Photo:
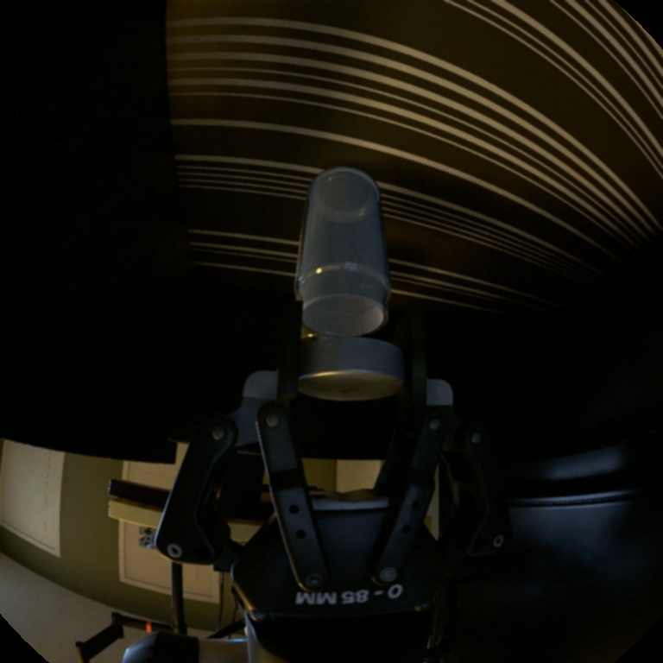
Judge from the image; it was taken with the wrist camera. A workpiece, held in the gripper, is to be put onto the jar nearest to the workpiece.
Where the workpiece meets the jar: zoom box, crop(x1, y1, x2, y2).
crop(230, 180, 460, 410)
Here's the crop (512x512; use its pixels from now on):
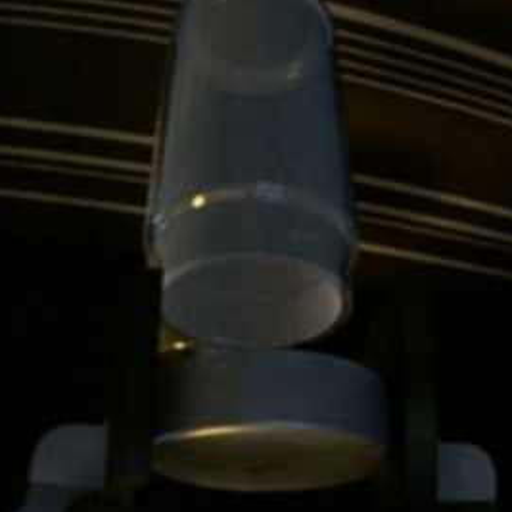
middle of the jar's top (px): (251, 258)
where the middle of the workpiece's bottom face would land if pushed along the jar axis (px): (267, 267)
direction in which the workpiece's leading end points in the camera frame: [0.03, -0.91, 0.42]
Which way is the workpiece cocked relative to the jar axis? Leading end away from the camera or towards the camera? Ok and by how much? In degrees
towards, 1.3 degrees
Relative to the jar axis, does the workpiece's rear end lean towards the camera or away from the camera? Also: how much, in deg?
away, 1.3 degrees
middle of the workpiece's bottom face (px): (266, 397)
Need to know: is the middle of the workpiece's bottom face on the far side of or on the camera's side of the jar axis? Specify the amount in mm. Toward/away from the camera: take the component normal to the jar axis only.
far side, 3.3 mm
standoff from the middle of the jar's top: 28.0 mm
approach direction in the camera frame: [0.03, -0.90, 0.44]
